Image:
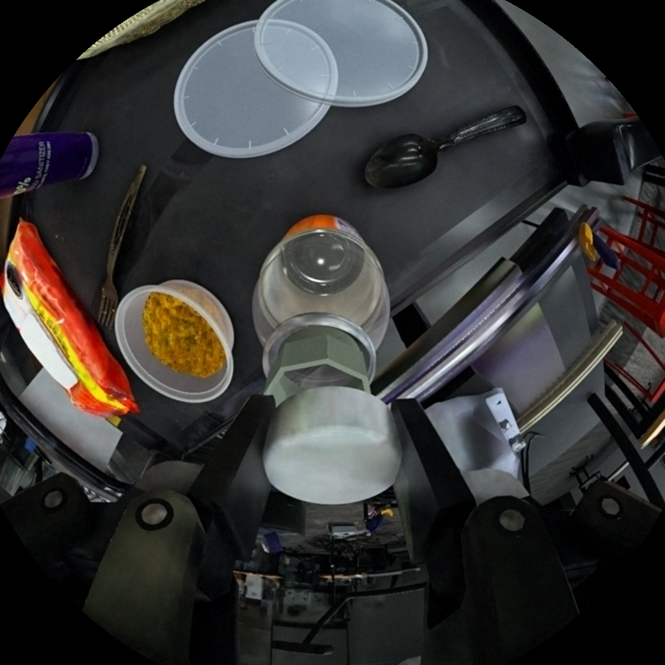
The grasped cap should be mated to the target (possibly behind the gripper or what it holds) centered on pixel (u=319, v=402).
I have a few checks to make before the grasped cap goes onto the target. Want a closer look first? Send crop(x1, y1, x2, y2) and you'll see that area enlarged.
crop(210, 280, 450, 520)
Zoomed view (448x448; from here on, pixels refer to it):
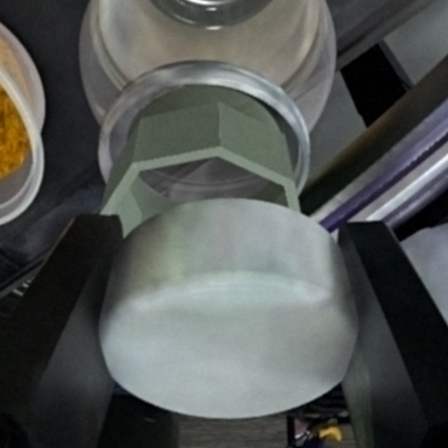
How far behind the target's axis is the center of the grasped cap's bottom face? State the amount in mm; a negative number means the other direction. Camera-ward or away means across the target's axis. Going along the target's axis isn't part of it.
9
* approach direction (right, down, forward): [-0.02, -0.53, 0.85]
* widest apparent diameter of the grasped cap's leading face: 235 px
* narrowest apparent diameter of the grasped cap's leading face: 153 px
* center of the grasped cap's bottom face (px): [228, 287]
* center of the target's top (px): [203, 228]
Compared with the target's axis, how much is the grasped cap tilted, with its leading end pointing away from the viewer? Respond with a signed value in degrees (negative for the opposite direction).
5
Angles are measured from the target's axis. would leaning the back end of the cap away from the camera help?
yes
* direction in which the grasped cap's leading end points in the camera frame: [-0.01, -0.46, 0.89]
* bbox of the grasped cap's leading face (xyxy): [110, 197, 345, 350]
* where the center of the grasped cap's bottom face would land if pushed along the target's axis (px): [228, 265]
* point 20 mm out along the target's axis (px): [201, 356]
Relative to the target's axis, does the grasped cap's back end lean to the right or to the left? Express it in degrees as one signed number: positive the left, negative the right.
1
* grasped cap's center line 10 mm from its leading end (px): [229, 343]
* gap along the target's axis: 4 mm
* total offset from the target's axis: 9 mm
